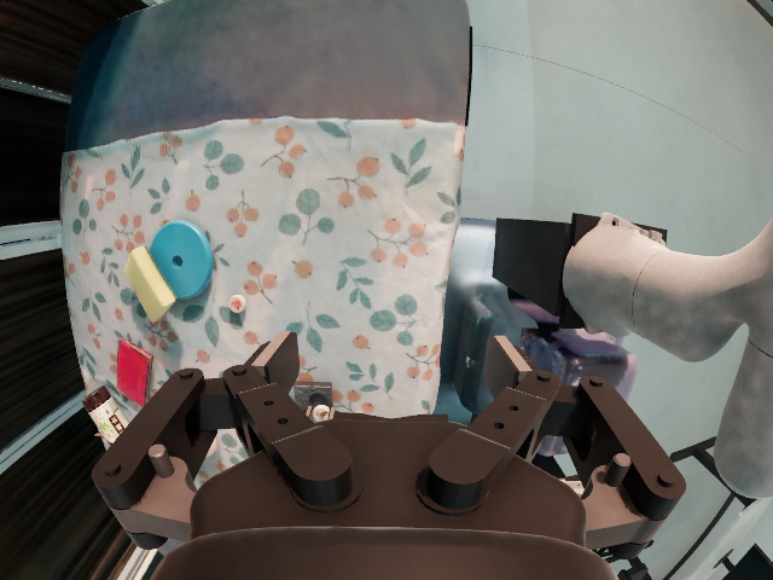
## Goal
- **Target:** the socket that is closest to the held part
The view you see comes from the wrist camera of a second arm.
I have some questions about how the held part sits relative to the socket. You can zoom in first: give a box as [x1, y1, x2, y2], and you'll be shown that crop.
[240, 330, 370, 460]
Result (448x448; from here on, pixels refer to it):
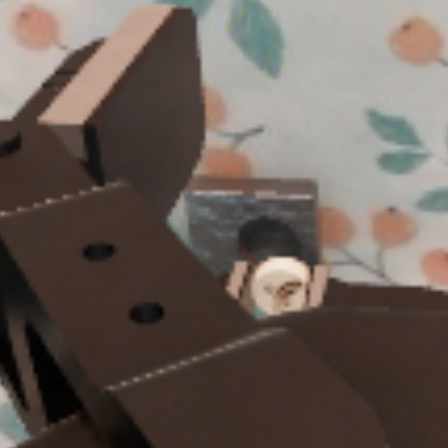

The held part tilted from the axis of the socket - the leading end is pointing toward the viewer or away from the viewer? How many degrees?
Can't tell exactly from this view: somewhere between 17.0° toward and 13.0° away. A closer look or another angle would help.

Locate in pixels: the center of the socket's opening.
(268, 244)

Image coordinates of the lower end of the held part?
(284, 281)

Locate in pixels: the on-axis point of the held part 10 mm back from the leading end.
(281, 294)

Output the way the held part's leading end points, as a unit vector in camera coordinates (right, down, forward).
[-0.05, -0.20, 0.98]

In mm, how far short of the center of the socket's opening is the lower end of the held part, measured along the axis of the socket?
Can't tell exactly at this size: about 0 to 35 mm. A closer look would settle it.

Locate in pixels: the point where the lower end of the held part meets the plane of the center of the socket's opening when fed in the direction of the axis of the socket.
(294, 249)
